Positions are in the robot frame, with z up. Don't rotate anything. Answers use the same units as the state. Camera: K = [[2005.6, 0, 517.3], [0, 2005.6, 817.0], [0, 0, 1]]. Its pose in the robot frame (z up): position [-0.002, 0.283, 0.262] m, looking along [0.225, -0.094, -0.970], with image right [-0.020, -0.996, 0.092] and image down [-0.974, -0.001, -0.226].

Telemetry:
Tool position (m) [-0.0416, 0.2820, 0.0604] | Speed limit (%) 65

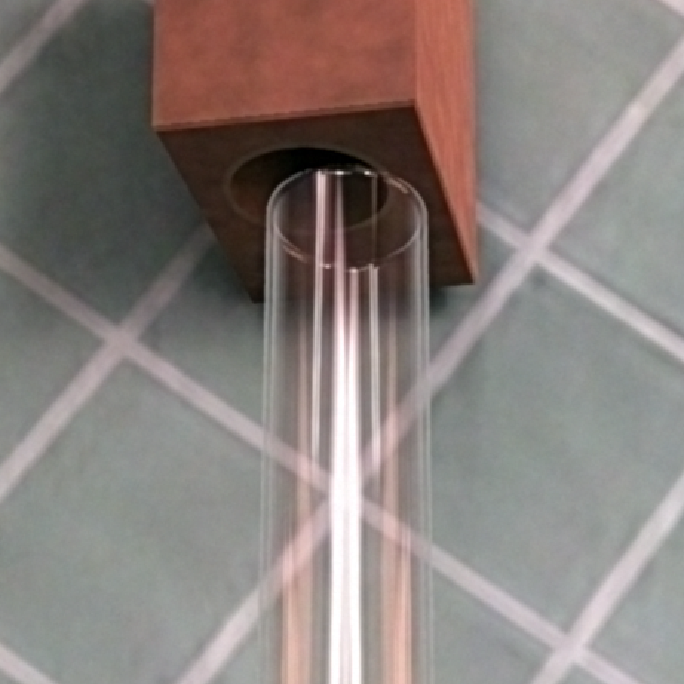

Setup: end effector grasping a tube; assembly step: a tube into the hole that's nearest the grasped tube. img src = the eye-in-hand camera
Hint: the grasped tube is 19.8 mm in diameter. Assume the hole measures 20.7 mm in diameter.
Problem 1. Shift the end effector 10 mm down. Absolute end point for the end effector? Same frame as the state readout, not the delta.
[-0.0416, 0.2820, 0.0504]
